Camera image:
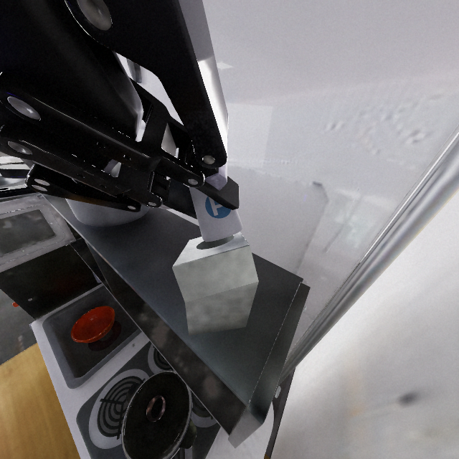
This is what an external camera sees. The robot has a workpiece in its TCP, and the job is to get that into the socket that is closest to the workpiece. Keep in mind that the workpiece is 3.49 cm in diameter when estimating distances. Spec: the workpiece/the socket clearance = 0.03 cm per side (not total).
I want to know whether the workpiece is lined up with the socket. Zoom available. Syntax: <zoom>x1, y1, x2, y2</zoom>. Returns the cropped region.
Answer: <zoom>180, 160, 280, 260</zoom>
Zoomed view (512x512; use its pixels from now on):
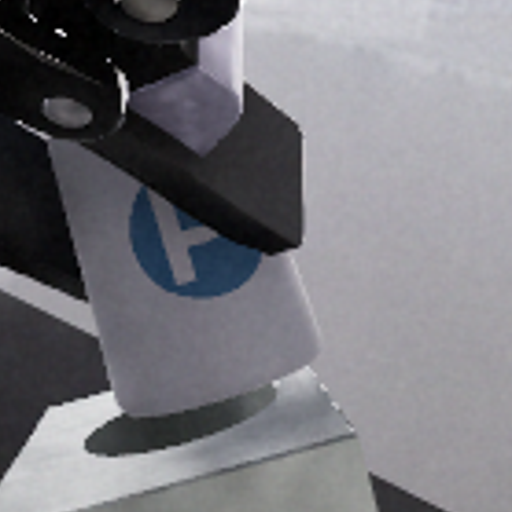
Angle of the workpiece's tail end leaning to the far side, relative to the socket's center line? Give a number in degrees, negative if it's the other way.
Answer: 7.0
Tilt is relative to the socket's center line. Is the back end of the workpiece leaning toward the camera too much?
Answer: No
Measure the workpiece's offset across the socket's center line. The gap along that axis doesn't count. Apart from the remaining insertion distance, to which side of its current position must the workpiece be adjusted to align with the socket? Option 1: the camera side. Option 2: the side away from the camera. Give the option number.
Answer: 2
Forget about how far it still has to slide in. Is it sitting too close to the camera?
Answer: Yes
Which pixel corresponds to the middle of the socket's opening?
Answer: (180, 415)
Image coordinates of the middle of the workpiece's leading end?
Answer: (225, 387)
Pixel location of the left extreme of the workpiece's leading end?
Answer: (124, 418)
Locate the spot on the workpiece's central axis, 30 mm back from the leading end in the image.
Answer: (169, 210)
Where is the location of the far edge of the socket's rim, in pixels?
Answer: (177, 393)
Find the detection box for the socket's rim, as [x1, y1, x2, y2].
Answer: [83, 380, 277, 456]
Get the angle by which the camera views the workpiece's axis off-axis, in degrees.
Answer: 83.4°
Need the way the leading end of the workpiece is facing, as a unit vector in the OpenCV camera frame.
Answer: [0.30, 0.95, 0.09]
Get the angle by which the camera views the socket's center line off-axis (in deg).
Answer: 75.4°
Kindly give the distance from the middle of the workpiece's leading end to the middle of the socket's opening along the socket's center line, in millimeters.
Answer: 5.5 mm
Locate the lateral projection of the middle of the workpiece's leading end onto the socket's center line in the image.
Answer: (172, 386)
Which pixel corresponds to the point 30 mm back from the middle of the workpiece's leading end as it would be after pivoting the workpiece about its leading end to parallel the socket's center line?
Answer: (174, 207)
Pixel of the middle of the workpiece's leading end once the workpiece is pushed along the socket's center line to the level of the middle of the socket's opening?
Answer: (234, 418)
